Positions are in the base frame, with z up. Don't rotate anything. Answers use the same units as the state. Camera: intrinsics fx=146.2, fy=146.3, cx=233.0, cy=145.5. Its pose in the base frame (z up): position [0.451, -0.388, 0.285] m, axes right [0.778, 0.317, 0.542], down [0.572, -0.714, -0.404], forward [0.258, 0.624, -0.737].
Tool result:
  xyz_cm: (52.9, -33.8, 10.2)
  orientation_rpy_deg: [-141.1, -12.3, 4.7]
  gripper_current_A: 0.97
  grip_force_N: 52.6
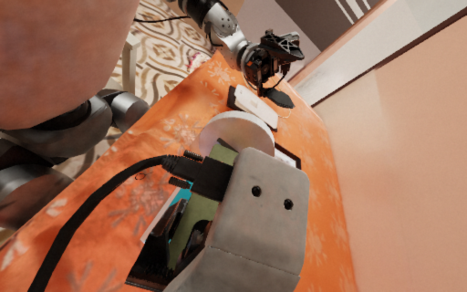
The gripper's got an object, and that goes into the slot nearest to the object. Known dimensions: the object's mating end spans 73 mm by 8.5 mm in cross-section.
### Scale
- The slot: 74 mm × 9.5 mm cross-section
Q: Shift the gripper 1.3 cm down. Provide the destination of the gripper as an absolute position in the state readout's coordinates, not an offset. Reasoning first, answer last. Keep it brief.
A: Now at (52.9, -33.8, 10.2)
Move by (0.0, 0.0, -1.3)
x: 52.9 + 0.0 = 52.9
y: -33.8 + 0.0 = -33.8
z: 10.2 - 1.3 = 8.9
Final answer: (52.9, -33.8, 8.9)
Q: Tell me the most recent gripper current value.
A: 0.97 A
